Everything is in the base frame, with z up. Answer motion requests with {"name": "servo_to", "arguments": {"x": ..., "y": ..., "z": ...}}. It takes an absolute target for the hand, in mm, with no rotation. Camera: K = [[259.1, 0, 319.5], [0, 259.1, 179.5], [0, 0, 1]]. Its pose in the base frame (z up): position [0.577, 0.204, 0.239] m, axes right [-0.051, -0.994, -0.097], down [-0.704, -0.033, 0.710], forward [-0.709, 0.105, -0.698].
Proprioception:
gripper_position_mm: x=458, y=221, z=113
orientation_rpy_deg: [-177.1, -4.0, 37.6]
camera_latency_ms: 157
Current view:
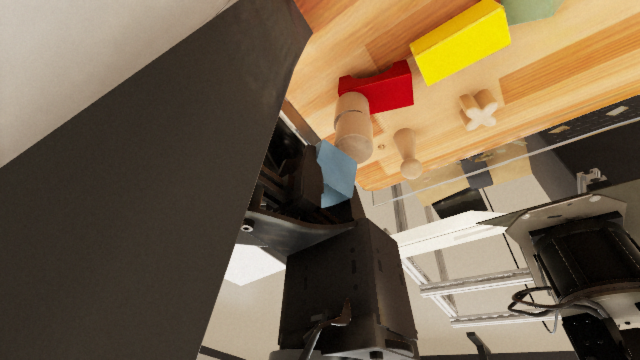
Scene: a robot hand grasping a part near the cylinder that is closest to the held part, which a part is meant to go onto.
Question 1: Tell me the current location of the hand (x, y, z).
x=458, y=221, z=113

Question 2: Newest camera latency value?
157 ms
